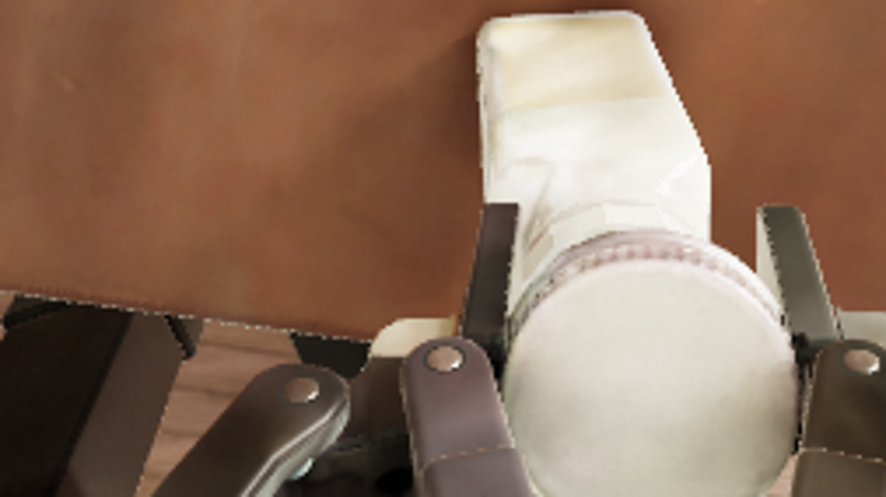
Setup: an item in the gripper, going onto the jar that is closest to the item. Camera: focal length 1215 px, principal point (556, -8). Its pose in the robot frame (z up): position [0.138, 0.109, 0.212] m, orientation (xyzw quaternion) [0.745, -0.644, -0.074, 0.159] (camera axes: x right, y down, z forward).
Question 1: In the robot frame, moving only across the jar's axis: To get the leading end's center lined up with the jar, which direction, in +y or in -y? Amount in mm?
4.1 mm -y
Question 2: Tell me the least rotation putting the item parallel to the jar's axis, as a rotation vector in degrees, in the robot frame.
[8, -12, 0]
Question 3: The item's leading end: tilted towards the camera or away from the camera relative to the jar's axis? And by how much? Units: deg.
15 deg away
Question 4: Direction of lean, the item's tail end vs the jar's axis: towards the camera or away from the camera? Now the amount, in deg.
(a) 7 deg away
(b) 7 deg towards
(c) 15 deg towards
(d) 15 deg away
c
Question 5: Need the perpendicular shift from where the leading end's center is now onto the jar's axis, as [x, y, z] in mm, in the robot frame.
[-14.4, -4.1, 0.0]
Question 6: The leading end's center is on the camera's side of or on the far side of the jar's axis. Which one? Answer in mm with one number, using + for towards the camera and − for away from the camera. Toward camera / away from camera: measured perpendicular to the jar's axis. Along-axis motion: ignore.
+14.9
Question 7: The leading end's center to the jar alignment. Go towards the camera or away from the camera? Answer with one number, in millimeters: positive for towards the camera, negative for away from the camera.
-14.9
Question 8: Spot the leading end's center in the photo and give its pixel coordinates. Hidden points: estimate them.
(646, 374)
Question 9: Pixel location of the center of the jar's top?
(620, 315)
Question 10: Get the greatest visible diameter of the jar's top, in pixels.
211
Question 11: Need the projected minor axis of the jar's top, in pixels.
177
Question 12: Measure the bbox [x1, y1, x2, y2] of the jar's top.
[515, 222, 724, 403]
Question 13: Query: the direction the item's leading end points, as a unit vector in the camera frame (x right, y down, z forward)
[0.01, -0.10, 0.99]
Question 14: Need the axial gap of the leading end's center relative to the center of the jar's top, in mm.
36.5
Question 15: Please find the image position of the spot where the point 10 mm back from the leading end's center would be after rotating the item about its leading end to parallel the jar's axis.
(657, 418)
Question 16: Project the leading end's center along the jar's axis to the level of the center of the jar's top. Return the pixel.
(612, 244)
